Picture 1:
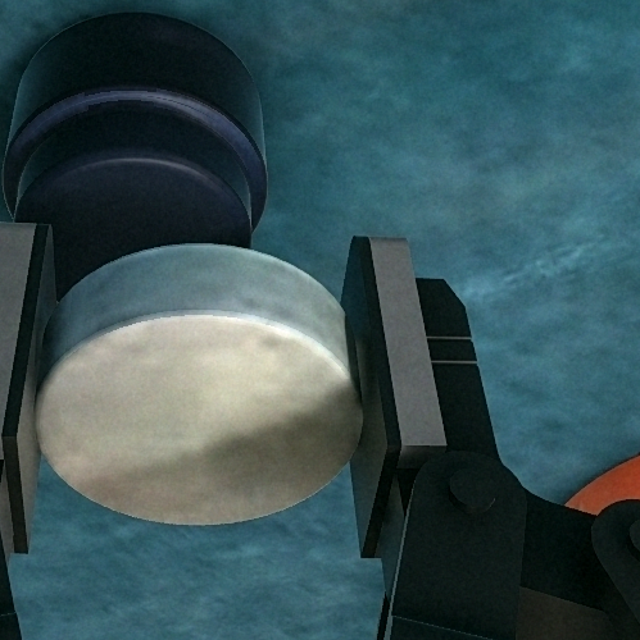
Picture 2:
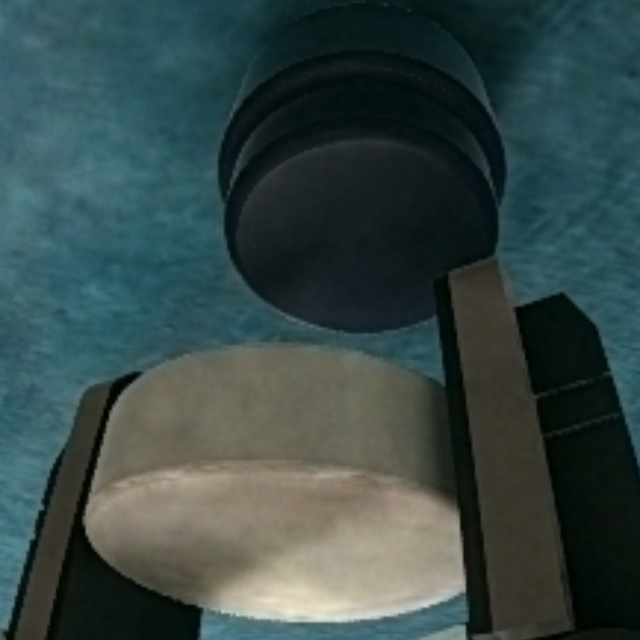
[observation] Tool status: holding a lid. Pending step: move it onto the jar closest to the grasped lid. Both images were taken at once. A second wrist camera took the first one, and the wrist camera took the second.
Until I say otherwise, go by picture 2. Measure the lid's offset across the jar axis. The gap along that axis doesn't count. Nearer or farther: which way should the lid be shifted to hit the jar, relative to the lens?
Nearer

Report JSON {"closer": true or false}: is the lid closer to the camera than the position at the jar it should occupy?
{"closer": false}

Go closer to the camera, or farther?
Closer.

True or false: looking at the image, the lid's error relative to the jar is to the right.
False

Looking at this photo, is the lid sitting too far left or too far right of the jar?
It's sitting too far left.
